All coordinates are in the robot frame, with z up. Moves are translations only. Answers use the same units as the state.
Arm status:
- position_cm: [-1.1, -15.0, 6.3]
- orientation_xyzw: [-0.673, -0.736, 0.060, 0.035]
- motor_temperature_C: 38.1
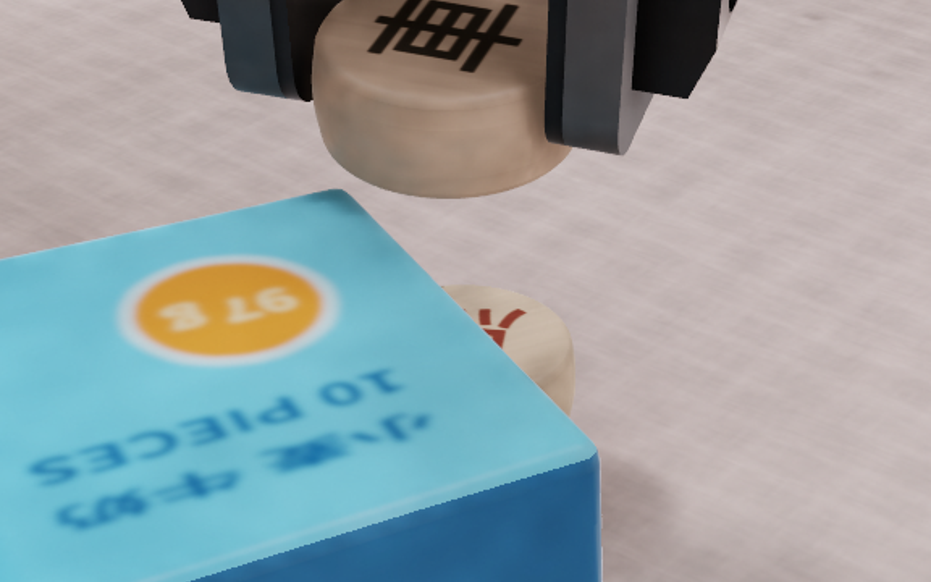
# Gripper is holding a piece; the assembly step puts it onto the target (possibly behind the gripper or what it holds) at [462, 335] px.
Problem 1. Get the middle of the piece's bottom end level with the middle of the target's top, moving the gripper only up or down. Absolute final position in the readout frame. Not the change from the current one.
[-1.1, -15.0, 3.3]
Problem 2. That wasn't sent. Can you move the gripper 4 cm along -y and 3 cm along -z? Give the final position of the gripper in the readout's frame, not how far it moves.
[-1.1, -19.0, 3.3]
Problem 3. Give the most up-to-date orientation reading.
[-0.673, -0.736, 0.060, 0.035]
